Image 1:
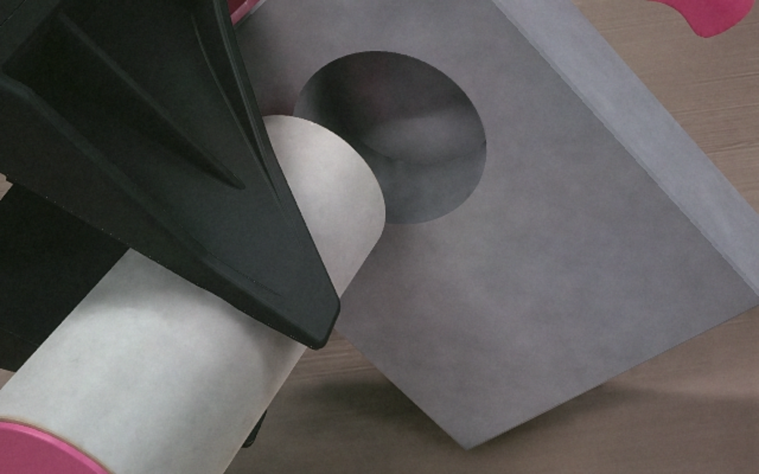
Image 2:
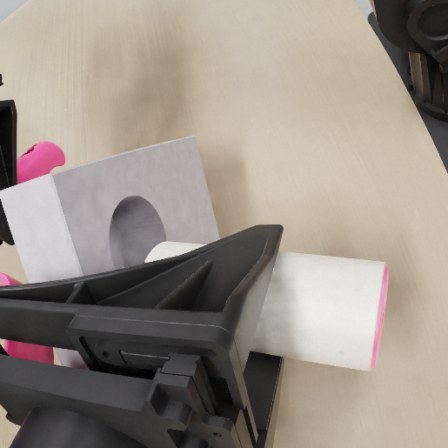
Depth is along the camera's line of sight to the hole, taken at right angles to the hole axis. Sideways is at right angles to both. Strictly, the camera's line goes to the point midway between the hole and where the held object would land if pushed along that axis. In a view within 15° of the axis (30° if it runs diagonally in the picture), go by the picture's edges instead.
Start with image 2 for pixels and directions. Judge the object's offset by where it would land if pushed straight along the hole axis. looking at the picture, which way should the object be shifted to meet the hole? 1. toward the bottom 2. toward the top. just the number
2

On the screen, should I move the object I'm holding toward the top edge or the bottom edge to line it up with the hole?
top

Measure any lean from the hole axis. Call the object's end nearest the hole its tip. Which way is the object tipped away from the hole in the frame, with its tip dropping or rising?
rising

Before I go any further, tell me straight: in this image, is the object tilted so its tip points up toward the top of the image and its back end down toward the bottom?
Yes

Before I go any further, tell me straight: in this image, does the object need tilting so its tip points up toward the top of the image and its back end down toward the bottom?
No

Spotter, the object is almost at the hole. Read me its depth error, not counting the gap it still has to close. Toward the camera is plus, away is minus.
-1.3 mm

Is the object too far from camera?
Yes

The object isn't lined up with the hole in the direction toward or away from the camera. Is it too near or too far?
Too far
